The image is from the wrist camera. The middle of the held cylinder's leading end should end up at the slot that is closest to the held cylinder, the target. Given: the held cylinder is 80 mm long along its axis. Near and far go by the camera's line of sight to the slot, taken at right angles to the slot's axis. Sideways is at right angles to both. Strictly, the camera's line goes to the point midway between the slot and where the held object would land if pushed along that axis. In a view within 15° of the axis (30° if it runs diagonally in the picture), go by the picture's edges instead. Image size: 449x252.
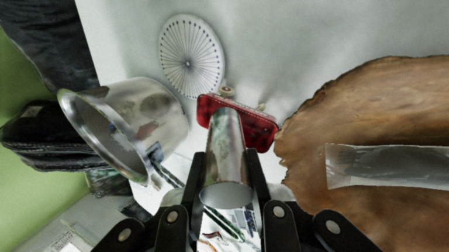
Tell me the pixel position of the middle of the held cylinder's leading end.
(225, 120)
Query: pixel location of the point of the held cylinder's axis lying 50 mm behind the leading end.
(225, 156)
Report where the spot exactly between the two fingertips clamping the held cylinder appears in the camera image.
(226, 158)
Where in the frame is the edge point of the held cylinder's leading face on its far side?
(218, 130)
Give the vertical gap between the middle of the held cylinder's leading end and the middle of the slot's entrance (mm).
11.3 mm
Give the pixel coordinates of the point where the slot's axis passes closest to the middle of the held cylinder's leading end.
(227, 130)
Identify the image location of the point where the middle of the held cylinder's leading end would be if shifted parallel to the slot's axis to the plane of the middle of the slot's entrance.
(229, 115)
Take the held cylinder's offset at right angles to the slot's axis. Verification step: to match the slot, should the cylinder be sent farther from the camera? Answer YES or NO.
YES
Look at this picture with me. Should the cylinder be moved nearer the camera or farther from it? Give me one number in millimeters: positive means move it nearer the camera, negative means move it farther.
-8.7 mm
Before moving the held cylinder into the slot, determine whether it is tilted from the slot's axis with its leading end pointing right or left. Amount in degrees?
Left, 23°
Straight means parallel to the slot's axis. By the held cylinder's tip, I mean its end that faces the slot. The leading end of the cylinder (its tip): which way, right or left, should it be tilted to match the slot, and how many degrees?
Right, 23°
